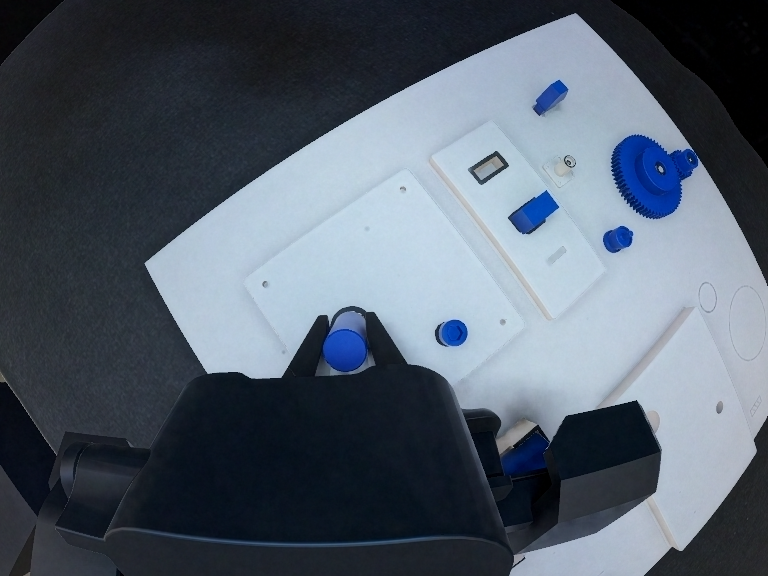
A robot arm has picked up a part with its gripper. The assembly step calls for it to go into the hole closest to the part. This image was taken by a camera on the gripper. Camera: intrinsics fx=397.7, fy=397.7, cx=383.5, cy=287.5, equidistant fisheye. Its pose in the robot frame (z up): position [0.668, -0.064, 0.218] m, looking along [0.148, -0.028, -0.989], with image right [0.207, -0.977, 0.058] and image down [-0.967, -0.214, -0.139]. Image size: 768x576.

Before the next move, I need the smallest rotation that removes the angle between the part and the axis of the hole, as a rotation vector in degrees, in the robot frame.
[-1, 12, 0]

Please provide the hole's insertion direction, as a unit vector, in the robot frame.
[0.00, 0.00, -1.00]

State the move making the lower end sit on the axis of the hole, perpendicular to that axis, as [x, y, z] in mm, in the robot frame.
[0.3, -0.1, 0.0]

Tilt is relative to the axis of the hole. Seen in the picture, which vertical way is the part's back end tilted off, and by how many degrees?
Down, 12.0°

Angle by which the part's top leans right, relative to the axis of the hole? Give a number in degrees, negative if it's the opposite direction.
-1.2
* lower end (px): (350, 327)
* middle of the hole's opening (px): (351, 327)
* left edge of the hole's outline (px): (334, 327)
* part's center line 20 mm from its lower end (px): (348, 335)
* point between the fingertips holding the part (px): (343, 322)
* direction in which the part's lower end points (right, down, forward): [-0.04, -0.07, 1.00]

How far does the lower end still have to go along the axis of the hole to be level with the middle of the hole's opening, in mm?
Hard to tell from nearly end-on: about 4 to 25 mm. A side view would settle it.
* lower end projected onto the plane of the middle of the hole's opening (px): (351, 328)
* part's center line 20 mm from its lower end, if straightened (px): (349, 325)
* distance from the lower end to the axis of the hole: 0.3 mm
